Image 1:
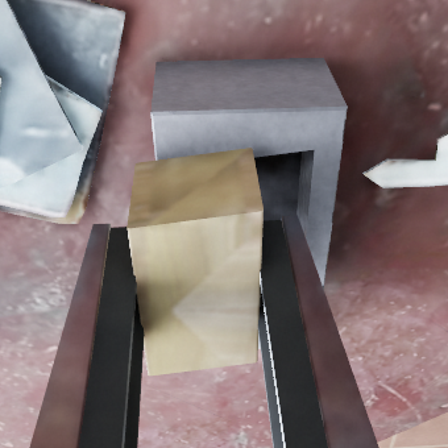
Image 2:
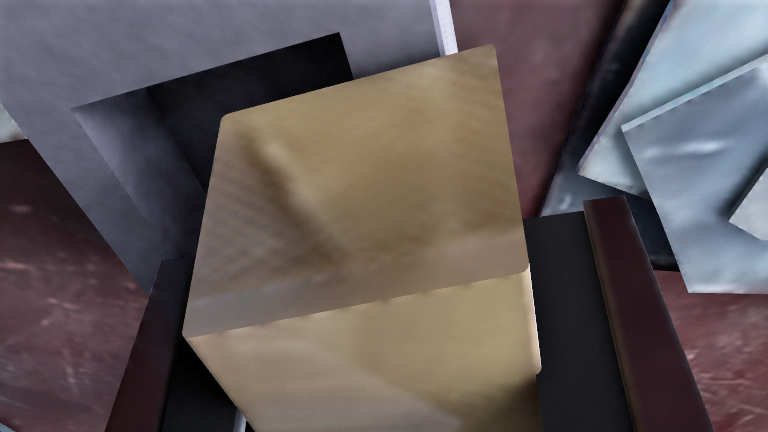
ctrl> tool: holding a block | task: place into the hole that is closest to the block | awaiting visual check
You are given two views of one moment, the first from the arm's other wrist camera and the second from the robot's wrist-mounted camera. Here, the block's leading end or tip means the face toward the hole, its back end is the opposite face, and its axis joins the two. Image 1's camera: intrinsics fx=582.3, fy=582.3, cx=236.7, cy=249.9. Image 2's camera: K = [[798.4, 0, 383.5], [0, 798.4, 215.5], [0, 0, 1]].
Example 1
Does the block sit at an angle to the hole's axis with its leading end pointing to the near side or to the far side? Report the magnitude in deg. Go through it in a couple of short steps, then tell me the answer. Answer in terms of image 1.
Leading end at [197, 233]
20 mm back along its center line: [198, 280]
If it were straight, that would be at [198, 280]
The difference has a component of 0.1 px to the near side
At about 2.92 px/mm, that's 0.1 / 2.92 = 0.0 mm
Its back end leans asin(0.0 / 20) = 0° that way
Answer: 0 deg

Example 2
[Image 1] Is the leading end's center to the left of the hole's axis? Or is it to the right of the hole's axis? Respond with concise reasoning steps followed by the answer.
Leading end at [197, 233], hole at [252, 235]
Gap along the axis ≈ 1.4 mm
Pushed straight in, it lands at [197, 230]
Its miss has a component of 54.3 px left
Scale that way ≈ 3.49 px/mm
Offset = 54.3 / 3.49 = 15.6 mm
Answer: Left

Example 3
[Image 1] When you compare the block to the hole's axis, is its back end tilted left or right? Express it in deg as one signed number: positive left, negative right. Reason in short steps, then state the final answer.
Leading end at [197, 233]
20 mm back along its center line: [198, 280]
If it were straight, that would be at [198, 280]
The difference has a component of 0.1 px right
At about 3.91 px/mm, that's 0.1 / 3.91 = 0.0 mm
Its back end leans asin(0.0 / 20) = 0° that way
Answer: 0

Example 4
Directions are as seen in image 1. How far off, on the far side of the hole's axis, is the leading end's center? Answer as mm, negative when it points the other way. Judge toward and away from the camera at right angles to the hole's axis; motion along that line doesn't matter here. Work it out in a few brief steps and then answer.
Image 1: leading end at [197, 233], hole at [252, 235]
Image 2: leading end at [398, 229], hole at [274, 224]
Let g be the gap along the axis, d the offset away from image 1's camera, and s the offset to the right in image 1
s ≈ -15.6 mm
In image 1 it looks -2.9 mm out along the axis: 0.61 g + 0.79 d + 0.06 s = -2.9
In image 2 it looks -1.0 mm out along the axis: 0.77 g - 0.58 d + 0.27 s = -1.0
Solving: g = 1.5 mm, d = -3.6 mm
Answer: -3.6

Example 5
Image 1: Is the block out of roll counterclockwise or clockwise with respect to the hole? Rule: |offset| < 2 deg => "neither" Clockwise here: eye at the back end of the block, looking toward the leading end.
neither
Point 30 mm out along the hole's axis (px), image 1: [263, 308]
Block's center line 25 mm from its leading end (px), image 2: [403, 409]
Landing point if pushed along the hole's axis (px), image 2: [398, 220]
